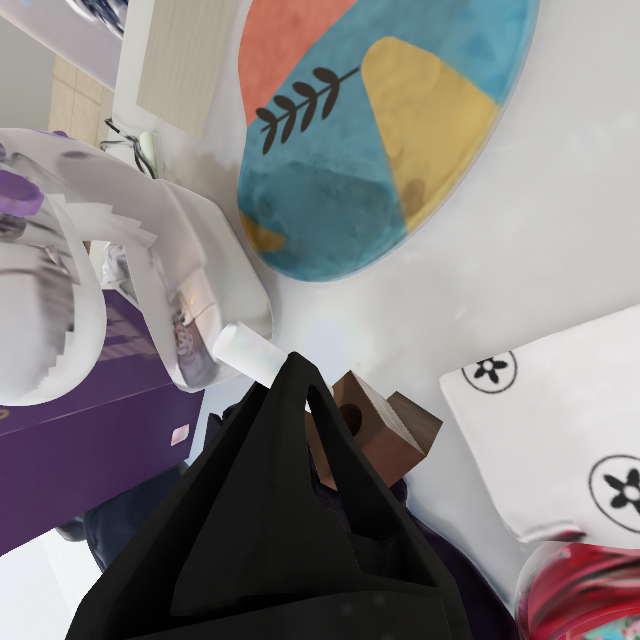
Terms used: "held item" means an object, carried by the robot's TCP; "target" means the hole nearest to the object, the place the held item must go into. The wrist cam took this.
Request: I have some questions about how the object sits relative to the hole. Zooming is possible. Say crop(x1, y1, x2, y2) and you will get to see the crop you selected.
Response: crop(230, 270, 450, 490)
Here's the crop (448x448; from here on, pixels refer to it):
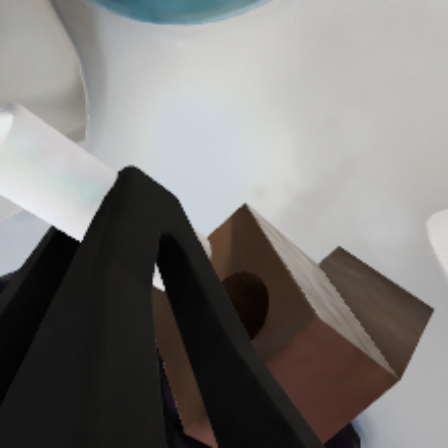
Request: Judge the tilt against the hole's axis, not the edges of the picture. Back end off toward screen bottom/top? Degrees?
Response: Toward screen bottom, 2°
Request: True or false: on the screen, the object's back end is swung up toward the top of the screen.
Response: False
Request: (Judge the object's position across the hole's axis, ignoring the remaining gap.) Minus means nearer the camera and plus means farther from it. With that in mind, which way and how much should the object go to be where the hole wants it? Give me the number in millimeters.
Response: +5.7 mm
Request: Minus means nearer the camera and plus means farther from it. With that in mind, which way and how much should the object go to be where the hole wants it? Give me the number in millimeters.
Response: +5.7 mm
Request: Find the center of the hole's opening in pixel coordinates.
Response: [234, 310]
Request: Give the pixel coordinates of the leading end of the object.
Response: [185, 263]
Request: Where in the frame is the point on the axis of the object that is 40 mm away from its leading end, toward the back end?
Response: [38, 167]
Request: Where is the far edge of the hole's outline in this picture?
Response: [211, 293]
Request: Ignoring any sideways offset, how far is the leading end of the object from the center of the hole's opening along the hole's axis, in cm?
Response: 2.53 cm
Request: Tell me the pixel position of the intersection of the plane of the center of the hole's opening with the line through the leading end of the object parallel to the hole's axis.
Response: [255, 312]
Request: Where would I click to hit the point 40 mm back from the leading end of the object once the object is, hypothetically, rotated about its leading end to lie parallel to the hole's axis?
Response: [40, 160]
